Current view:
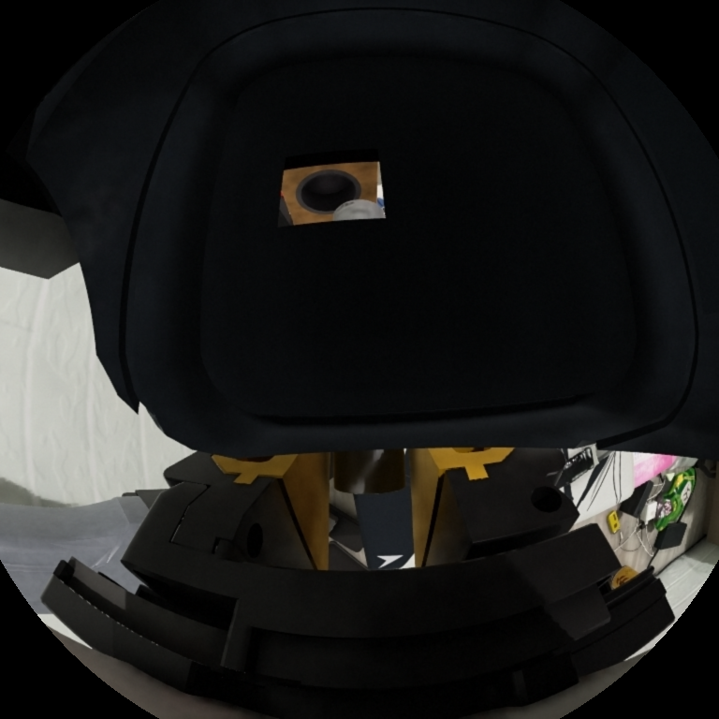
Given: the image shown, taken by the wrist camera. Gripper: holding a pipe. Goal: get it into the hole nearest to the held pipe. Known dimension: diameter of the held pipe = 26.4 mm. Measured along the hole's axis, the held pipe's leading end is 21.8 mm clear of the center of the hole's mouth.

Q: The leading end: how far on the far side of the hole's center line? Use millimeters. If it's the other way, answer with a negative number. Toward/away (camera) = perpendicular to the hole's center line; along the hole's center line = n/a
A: -0.7
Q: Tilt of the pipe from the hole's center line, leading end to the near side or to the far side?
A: far side
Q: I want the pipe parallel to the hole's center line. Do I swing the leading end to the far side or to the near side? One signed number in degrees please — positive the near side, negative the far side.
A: 5
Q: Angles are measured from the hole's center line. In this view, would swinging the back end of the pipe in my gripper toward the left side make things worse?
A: Yes
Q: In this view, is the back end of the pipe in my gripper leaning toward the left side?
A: Yes
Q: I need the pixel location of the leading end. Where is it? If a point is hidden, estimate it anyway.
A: [358, 217]
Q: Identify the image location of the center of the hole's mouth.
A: [328, 193]
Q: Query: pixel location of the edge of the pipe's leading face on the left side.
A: [333, 219]
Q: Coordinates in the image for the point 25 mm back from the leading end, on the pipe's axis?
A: [360, 255]
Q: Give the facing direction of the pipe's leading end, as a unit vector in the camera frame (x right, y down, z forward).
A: [-0.03, -0.96, 0.28]
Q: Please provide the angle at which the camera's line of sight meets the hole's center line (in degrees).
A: 44
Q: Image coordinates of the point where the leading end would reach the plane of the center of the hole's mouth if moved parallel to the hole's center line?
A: [354, 189]
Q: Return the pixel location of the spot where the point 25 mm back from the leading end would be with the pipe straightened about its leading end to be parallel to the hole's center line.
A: [365, 257]
